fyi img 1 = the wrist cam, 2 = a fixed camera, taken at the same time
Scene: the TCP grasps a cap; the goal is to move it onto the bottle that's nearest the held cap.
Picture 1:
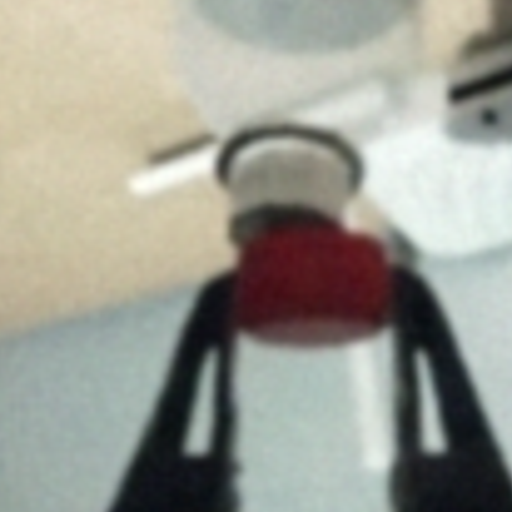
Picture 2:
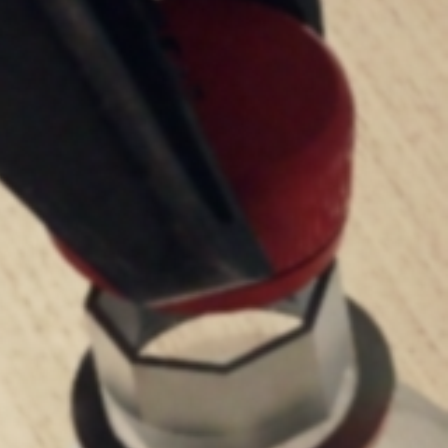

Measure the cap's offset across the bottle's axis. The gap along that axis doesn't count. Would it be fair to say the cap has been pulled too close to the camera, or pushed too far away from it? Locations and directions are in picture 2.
pushed
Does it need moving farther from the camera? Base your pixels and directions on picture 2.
No.
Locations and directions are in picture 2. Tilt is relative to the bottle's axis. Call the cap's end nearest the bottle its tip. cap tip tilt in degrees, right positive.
-12.1
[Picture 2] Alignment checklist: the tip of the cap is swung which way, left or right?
left
